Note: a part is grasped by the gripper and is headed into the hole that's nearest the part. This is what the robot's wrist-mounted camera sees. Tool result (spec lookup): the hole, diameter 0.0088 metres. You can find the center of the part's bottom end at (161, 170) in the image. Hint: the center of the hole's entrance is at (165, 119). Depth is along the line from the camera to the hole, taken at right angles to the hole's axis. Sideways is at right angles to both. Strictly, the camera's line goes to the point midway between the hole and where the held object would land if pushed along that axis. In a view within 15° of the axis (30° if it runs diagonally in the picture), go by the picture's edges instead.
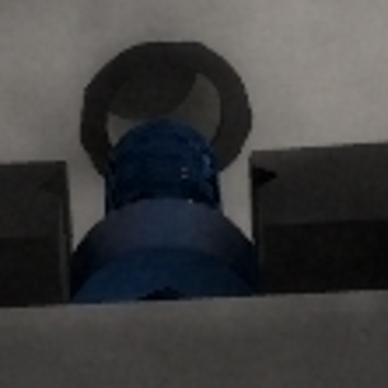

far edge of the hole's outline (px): (186, 168)
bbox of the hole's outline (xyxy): [107, 64, 223, 173]
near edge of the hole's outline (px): (143, 69)
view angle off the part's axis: 21.2 deg
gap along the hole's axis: 3.6 mm
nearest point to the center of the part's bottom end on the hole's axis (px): (174, 138)
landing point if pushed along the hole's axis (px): (153, 150)

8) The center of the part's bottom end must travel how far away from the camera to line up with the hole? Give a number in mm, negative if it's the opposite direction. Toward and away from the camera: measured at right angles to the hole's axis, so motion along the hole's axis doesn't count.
-1.9

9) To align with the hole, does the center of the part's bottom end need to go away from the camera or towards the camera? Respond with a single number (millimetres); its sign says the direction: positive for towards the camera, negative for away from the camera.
1.9

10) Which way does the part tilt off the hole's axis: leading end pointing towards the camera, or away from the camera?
away

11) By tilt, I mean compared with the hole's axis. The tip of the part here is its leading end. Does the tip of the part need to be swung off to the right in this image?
No.
